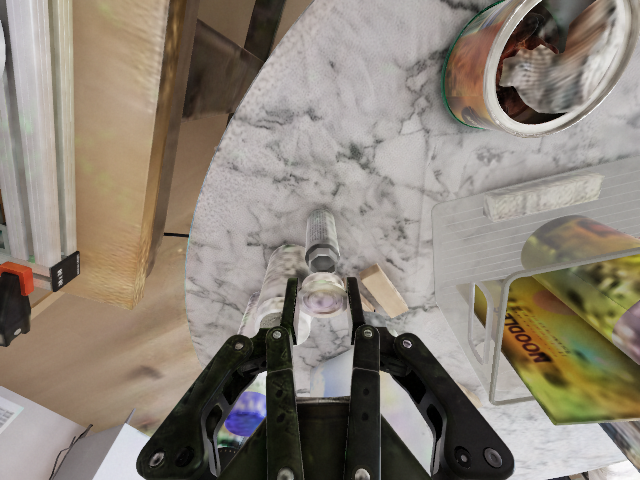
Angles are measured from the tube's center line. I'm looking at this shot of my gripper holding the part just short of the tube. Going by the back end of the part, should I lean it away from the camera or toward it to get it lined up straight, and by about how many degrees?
Toward the camera, 9°
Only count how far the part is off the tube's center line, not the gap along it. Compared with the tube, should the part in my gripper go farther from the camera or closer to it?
It should go farther from the camera.
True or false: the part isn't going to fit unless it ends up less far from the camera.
False
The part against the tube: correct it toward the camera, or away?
away
